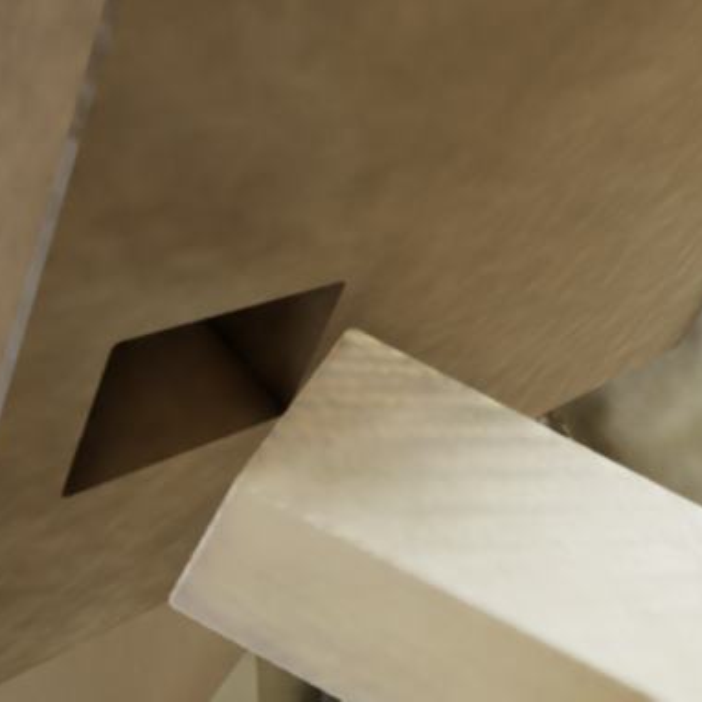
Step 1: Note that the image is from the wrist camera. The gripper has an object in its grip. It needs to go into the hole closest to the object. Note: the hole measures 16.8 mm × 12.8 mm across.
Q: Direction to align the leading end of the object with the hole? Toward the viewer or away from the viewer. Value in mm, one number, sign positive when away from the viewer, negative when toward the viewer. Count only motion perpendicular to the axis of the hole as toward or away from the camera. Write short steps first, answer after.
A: Leading end at (258, 451), hole at (211, 383)
Gap along the axis ≈ 5.5 mm
Pushed straight in, it lands at (208, 388)
Its miss has a component of 1.6 px away from the viewer
Scale that way ≈ 7.77 px/mm
Offset = 1.6 / 7.77 = 0.2 mm
=> -0.2

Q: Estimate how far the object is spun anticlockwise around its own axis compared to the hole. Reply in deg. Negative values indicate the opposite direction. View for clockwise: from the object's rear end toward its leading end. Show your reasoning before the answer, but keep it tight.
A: Across its leading end, its midline runs from (230, 512) to (289, 386)
Matched to the hole, that would run from (231, 510) to (288, 387)
So it's rolled about 1° clockwise
=> -1

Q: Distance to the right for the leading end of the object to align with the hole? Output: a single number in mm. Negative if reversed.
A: +0.3

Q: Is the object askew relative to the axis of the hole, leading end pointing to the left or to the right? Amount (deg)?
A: left, 21°

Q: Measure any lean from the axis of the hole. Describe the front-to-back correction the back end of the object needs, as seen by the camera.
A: Leaning toward the camera

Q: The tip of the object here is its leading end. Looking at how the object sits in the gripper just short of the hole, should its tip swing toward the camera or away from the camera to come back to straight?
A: Its tip should swing 18° away from the camera.
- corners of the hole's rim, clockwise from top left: (113, 343), (347, 279), (286, 414), (59, 500)
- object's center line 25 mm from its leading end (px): (621, 650)
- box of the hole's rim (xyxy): [59, 279, 347, 500]
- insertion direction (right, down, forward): [-0.69, -0.60, 0.41]
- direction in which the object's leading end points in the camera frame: [-0.87, -0.48, -0.01]
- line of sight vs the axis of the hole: 61°
